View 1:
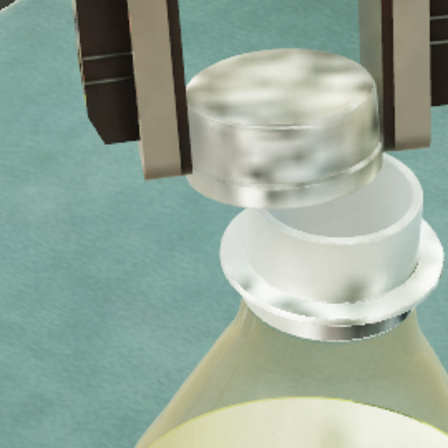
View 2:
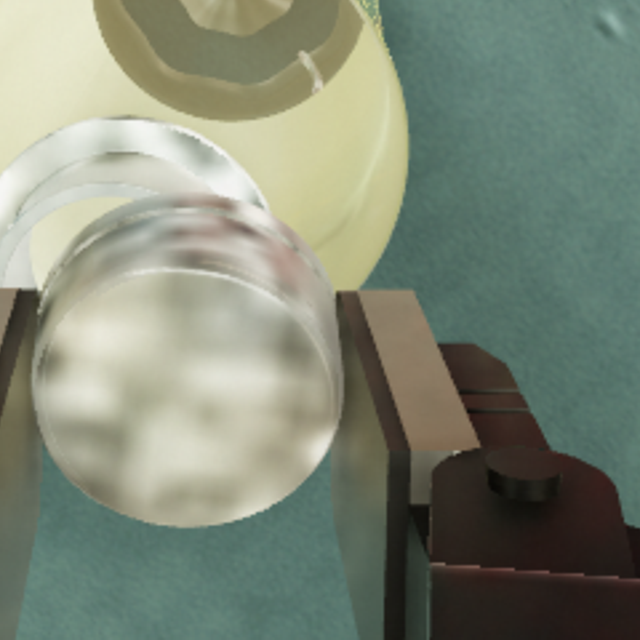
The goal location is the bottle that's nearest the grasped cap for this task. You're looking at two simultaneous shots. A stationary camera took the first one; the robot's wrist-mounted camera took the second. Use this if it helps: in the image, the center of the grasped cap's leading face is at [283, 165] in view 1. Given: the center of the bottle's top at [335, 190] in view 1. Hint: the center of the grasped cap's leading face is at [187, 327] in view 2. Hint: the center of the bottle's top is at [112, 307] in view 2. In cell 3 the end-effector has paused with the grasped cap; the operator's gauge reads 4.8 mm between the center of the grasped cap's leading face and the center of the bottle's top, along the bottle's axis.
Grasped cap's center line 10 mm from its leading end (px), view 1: [279, 101]
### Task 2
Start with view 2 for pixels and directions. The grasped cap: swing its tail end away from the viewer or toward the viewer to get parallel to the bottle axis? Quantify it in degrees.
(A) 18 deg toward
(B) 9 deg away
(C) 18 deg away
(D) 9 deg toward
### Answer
D
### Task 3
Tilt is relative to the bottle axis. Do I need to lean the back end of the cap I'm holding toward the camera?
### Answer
Yes.
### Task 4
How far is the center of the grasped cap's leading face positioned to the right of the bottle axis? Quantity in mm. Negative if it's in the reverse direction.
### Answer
7
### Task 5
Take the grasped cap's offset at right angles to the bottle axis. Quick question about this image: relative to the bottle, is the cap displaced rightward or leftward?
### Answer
It's displaced rightward.
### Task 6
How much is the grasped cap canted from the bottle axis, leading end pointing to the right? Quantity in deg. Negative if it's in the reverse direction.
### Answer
-6
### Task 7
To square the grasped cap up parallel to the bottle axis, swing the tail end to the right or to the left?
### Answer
Left
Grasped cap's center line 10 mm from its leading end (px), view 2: [187, 386]
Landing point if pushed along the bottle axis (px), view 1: [282, 193]
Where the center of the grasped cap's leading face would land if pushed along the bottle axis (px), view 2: [191, 309]
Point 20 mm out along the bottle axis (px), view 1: [341, 72]
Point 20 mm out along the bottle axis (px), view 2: [85, 389]
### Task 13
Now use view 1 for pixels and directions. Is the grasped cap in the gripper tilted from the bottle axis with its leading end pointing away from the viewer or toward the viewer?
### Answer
Toward
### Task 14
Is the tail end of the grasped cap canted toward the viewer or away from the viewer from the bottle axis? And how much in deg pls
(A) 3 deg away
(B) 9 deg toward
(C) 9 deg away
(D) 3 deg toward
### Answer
C
